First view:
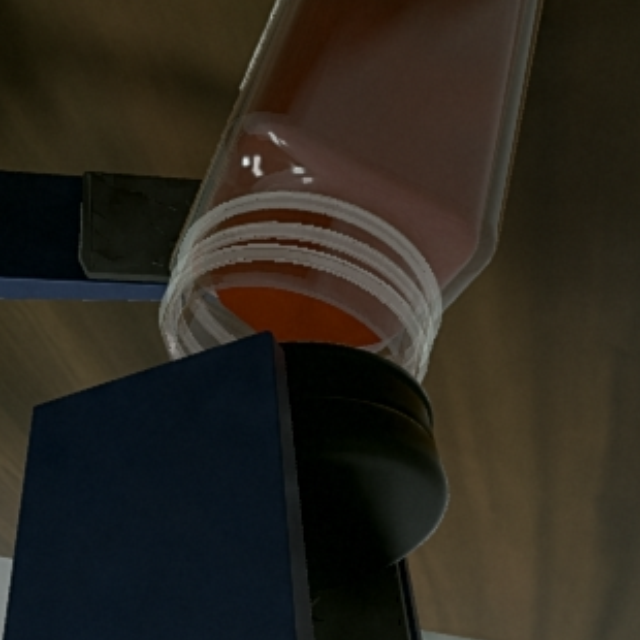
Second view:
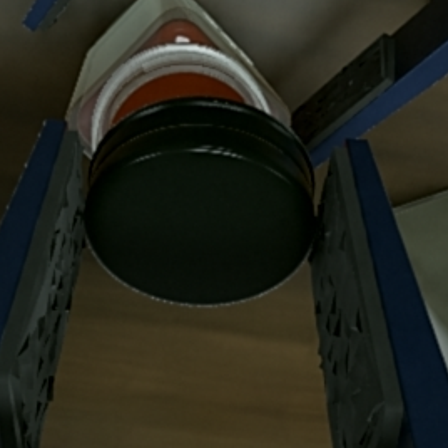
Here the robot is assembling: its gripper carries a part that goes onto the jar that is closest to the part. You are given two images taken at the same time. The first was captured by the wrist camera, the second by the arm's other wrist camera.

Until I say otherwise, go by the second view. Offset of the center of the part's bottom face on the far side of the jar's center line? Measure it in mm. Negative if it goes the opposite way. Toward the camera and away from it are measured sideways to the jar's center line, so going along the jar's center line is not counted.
2.9
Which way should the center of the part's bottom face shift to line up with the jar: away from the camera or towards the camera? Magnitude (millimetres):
towards, 2.9 mm
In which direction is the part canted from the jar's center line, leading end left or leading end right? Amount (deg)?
right, 11°
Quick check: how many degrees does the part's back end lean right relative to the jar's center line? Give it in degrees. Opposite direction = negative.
-11
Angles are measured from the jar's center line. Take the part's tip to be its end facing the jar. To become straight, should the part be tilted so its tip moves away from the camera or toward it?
It should be tilted so its tip moves away from the camera.
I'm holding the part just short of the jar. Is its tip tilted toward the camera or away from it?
Toward the camera.
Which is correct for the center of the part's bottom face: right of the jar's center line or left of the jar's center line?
right
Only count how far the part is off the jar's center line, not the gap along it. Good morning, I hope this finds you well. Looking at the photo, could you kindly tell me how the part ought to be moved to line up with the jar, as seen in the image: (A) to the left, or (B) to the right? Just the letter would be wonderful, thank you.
A
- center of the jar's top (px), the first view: (282, 369)
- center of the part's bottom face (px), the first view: (266, 448)
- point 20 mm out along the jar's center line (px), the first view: (242, 494)
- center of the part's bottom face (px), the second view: (200, 186)
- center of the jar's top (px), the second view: (184, 150)
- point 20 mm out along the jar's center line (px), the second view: (192, 184)
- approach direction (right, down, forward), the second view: [-0.03, -0.35, 0.93]
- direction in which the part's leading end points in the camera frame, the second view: [0.08, -0.68, 0.72]
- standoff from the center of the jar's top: 14.3 mm
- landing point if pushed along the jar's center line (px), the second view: (194, 162)
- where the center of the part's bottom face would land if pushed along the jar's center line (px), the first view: (294, 359)
